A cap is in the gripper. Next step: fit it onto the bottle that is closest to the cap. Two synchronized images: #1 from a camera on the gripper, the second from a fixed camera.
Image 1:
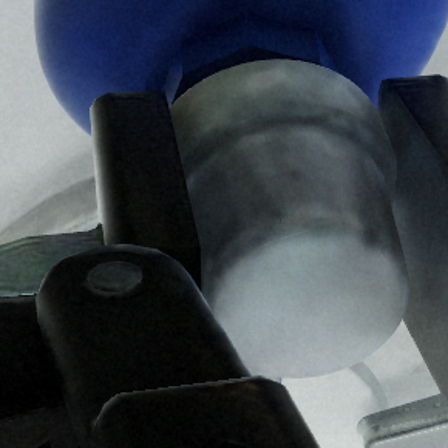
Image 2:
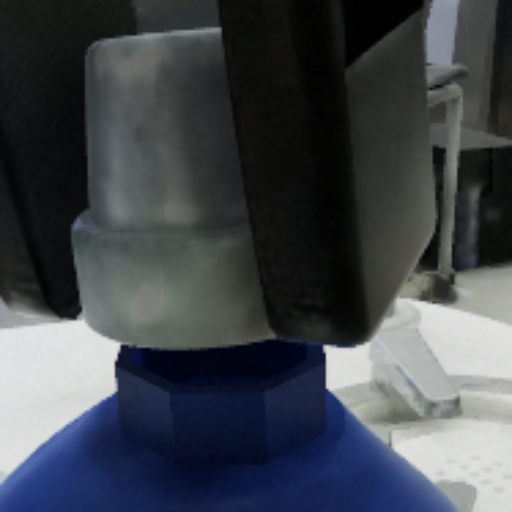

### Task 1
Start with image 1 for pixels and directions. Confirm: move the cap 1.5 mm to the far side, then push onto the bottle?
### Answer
Not yet. That move goes the wrong way. Swing the cap's rear end 6° left, pivoting on its leading end. Move the cap 1.5 mm to the near side. Then push it straight on.
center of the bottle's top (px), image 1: x=255, y=126
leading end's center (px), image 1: x=265, y=156
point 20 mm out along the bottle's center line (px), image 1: x=268, y=247
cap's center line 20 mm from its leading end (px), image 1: x=302, y=280
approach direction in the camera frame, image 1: [0.06, -0.54, 0.84]
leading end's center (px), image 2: x=220, y=301
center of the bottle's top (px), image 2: x=221, y=344
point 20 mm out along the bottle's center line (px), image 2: x=218, y=117
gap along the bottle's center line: 3.3 mm
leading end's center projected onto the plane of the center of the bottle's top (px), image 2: x=221, y=336
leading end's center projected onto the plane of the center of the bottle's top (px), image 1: x=262, y=137

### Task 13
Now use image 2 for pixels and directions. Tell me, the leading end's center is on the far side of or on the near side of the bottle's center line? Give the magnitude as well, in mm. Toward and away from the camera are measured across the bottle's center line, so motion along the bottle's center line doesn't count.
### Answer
far side, 1.7 mm

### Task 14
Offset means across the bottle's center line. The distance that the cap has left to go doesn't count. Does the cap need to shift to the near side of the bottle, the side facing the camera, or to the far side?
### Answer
near
